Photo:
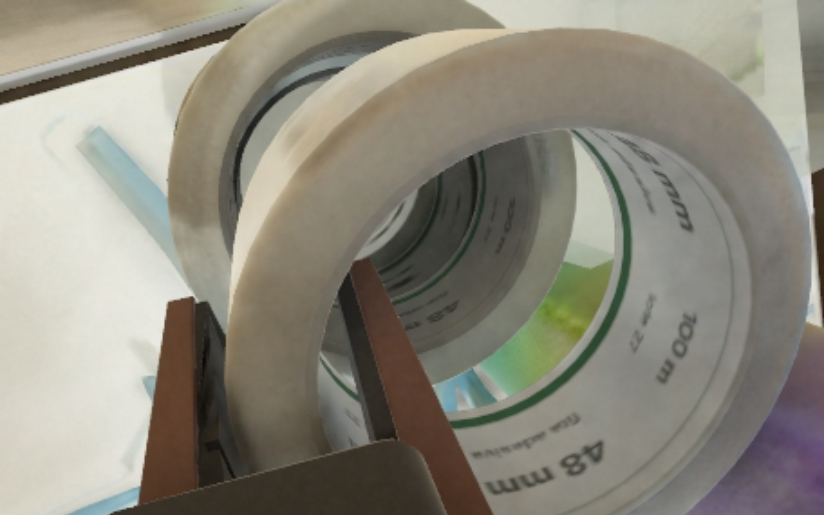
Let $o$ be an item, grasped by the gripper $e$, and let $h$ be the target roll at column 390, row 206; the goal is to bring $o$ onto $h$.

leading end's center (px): (466, 270)
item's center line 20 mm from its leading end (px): (496, 303)
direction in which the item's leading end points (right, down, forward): [-0.25, -0.37, 0.89]
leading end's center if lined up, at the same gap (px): (411, 221)
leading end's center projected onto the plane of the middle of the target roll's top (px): (439, 250)

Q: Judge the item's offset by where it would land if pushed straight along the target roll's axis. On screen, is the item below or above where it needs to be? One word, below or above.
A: below

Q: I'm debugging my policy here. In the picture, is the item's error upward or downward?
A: Downward

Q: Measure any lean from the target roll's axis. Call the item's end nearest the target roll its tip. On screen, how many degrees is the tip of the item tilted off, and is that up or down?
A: 6°, up

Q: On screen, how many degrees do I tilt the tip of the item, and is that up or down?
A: 6°, down
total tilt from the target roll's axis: 6°
